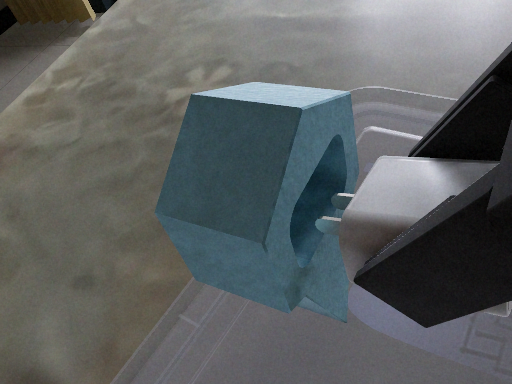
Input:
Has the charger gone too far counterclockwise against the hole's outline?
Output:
No
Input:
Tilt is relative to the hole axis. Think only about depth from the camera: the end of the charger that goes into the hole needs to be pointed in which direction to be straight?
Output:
Toward the camera
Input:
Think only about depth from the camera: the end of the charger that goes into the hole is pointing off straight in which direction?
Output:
Away from the camera
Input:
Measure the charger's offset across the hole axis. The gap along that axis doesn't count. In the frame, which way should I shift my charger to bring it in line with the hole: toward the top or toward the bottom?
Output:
top
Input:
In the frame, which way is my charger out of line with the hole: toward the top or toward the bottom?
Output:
bottom
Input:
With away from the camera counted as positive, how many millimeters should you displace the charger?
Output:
-4.3 mm
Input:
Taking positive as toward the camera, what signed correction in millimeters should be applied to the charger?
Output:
+4.3 mm
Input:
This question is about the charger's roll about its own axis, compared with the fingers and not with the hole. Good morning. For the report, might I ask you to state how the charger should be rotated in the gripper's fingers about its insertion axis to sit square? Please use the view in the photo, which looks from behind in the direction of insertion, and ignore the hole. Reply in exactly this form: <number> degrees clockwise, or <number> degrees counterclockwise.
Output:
7.9 degrees counterclockwise
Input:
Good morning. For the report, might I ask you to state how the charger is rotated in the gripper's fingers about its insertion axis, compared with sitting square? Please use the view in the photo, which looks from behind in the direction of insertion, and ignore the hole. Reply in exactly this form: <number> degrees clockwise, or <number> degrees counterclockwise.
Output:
7.9 degrees clockwise
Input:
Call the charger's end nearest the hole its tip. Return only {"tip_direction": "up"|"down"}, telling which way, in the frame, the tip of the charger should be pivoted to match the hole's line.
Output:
{"tip_direction": "up"}
